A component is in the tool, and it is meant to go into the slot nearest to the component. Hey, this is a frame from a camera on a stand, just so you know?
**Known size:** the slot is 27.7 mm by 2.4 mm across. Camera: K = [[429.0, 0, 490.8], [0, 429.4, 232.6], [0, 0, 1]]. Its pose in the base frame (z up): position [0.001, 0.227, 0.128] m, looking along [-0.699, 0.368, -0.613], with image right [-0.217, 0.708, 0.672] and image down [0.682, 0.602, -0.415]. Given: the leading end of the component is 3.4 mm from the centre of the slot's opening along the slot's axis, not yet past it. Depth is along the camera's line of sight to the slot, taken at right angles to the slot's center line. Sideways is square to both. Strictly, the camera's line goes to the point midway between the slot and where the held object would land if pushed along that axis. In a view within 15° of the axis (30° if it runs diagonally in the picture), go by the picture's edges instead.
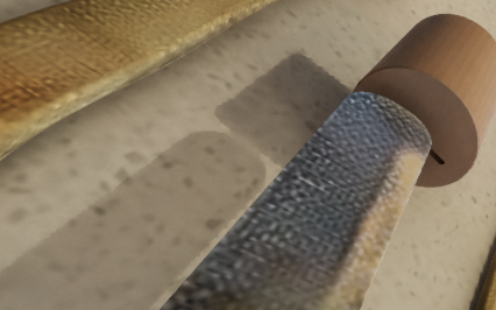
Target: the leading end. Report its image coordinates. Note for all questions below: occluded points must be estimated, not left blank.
[399, 106]

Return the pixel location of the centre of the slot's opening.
[413, 133]

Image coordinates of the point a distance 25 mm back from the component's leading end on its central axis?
[373, 152]

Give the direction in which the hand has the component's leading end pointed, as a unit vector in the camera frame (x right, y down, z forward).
[0.11, -0.68, 0.72]

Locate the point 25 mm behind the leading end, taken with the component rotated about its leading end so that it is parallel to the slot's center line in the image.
[363, 152]

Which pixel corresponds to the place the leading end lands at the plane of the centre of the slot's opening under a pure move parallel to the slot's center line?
[403, 100]

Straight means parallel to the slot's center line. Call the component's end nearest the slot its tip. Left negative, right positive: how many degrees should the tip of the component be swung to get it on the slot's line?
4.5°

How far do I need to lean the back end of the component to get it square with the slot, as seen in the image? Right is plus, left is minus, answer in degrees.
-4.5°

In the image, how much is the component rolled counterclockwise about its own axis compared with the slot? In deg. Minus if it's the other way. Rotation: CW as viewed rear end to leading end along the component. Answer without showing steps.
+16.2

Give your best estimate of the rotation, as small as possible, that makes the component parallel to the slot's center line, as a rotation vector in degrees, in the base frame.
[0, 5, -4]

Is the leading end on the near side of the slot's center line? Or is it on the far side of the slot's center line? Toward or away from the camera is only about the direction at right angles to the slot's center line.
near side

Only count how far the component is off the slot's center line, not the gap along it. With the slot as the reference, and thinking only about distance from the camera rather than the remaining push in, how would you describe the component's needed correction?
Further from the camera

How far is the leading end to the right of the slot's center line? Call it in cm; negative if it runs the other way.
-0.8

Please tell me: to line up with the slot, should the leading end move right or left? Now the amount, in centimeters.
0.8 cm right

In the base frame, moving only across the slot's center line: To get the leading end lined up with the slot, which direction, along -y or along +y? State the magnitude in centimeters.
0.9 cm +y

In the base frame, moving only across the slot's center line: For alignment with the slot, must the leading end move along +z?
no

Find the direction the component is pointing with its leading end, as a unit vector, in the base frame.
[-0.99, -0.07, -0.09]

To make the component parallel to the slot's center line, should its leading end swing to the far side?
no

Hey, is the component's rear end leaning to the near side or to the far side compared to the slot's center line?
near side
